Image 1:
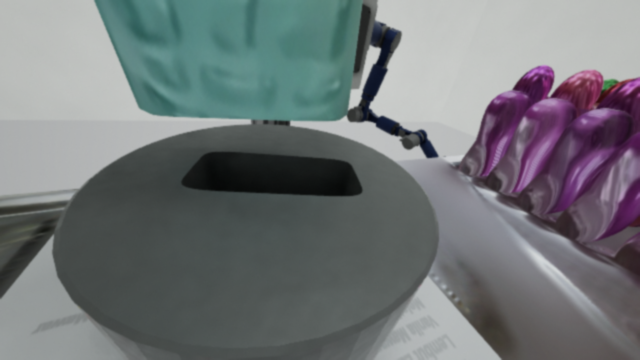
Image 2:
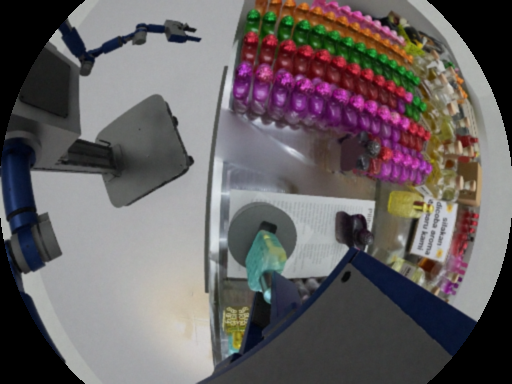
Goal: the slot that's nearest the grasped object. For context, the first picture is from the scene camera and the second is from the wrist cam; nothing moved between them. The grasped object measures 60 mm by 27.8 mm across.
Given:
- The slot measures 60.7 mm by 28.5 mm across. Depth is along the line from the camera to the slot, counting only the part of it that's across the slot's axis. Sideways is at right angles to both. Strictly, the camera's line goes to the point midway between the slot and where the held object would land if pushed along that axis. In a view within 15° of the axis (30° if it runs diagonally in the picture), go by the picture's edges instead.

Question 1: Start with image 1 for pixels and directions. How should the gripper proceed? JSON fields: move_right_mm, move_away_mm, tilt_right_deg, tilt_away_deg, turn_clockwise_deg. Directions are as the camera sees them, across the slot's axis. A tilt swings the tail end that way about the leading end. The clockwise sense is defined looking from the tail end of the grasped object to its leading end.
{"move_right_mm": 8.3, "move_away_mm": -5.4, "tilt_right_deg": 4, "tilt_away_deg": 2, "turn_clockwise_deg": -1}

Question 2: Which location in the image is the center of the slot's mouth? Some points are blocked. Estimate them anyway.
(279, 171)

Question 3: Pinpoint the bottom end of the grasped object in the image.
(254, 107)

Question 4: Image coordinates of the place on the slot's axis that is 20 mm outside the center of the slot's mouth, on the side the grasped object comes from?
(280, 118)

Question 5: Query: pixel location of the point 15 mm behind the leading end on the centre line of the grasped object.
(249, 55)

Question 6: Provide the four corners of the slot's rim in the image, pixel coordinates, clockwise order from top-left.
(207, 149), (349, 160), (366, 198), (173, 189)

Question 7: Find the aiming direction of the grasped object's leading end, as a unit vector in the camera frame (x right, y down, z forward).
[-0.06, 0.82, 0.56]

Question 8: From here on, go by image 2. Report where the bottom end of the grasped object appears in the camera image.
(260, 249)

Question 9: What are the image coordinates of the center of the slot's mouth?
(263, 240)

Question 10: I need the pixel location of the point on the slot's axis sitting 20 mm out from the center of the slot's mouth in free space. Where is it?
(264, 244)

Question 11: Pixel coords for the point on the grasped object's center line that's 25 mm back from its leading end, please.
(262, 256)

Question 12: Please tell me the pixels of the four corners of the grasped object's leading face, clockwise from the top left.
(259, 228), (276, 234), (260, 267), (243, 262)

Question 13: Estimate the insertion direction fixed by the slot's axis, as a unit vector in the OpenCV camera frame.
[-0.10, -0.04, 0.99]

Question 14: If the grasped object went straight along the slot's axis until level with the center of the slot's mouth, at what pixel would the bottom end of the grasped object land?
(258, 244)

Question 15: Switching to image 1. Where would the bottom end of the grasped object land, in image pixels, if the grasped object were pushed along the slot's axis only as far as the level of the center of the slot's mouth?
(256, 164)

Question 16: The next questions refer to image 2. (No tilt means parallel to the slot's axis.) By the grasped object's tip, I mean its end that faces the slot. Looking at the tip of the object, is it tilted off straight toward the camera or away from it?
Toward
